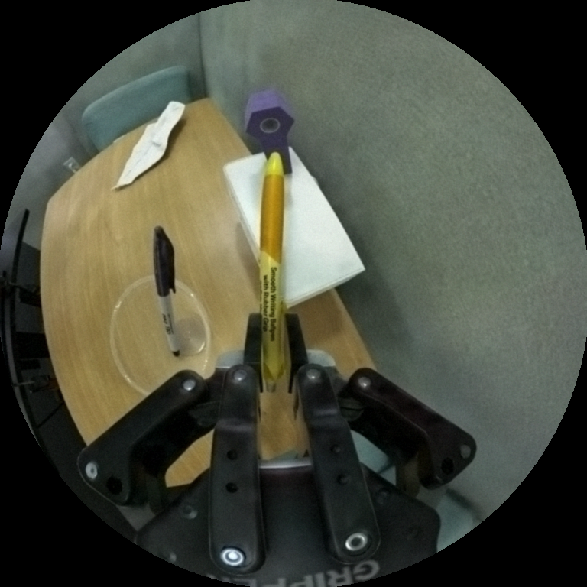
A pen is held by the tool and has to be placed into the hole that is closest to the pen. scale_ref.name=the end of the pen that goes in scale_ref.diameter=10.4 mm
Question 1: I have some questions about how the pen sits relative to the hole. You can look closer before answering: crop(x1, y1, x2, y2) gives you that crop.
crop(210, 90, 360, 240)
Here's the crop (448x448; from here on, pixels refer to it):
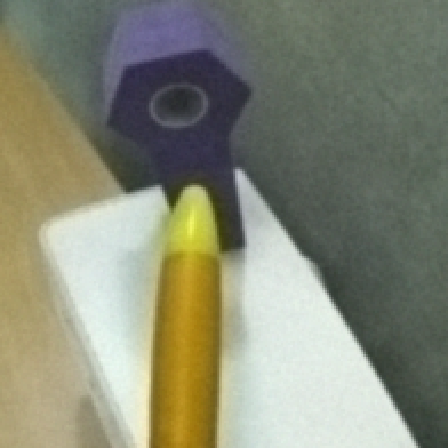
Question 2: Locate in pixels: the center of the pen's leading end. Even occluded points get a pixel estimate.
(194, 190)
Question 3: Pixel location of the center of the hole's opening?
(178, 106)
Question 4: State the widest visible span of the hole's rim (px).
52 px
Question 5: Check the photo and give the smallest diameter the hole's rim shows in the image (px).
38 px
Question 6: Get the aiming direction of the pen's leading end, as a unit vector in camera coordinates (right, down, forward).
[0.02, -0.99, -0.14]
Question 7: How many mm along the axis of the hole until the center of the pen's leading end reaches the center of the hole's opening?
31.6 mm
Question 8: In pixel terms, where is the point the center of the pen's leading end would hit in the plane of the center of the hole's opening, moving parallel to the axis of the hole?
(179, 104)
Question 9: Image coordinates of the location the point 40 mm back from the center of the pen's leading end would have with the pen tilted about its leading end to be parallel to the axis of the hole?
(224, 358)
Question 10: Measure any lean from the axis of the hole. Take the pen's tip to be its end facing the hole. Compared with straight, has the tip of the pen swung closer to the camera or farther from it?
closer
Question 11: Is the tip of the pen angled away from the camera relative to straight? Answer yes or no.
no
